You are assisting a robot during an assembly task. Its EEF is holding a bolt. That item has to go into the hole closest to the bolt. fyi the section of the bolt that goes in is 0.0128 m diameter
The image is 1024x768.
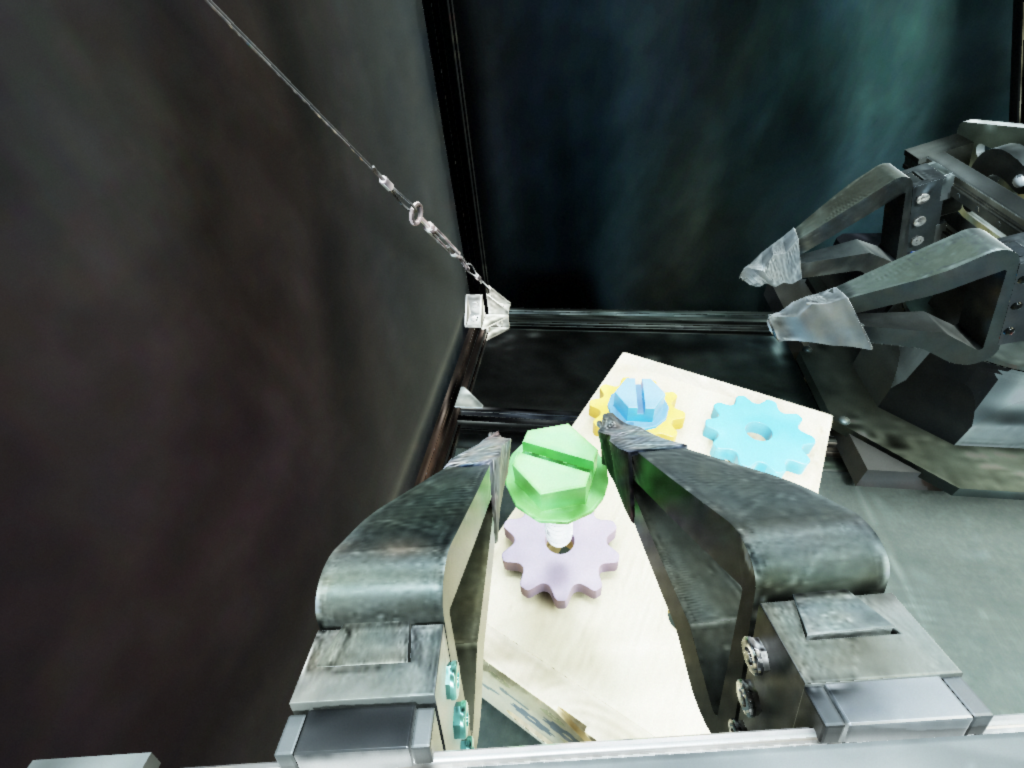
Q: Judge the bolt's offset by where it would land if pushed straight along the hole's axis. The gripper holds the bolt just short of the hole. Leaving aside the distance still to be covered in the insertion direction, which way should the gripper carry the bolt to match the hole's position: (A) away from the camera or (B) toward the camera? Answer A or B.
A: A
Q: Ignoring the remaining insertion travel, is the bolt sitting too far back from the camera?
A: No.
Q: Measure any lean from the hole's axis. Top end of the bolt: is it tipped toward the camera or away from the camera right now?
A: toward
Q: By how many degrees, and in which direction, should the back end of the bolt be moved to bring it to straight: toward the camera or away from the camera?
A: 6°, away from the camera
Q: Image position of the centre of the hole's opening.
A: (559, 539)
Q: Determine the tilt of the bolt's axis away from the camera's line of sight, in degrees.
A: 22 deg
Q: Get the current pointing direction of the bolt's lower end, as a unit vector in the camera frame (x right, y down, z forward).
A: [0.10, 0.65, 0.75]
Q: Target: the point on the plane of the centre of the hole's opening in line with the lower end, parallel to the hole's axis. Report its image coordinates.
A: (559, 558)
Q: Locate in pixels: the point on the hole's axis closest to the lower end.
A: (559, 515)
